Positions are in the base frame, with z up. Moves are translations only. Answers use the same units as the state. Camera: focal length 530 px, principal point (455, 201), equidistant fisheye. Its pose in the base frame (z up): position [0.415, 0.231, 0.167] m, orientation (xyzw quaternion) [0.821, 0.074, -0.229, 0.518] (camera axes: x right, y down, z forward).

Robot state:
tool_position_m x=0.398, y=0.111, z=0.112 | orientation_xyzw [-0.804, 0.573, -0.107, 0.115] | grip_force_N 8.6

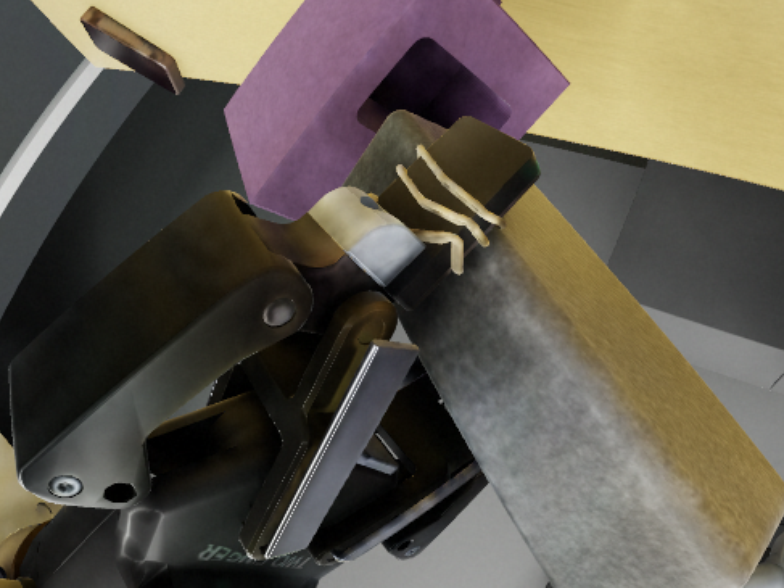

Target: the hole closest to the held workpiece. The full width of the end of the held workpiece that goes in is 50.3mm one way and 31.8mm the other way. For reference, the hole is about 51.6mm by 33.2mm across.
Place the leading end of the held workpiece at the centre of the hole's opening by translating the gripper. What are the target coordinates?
x=0.390, y=0.107, z=0.089
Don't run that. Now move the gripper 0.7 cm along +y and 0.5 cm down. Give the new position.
x=0.398, y=0.118, z=0.107
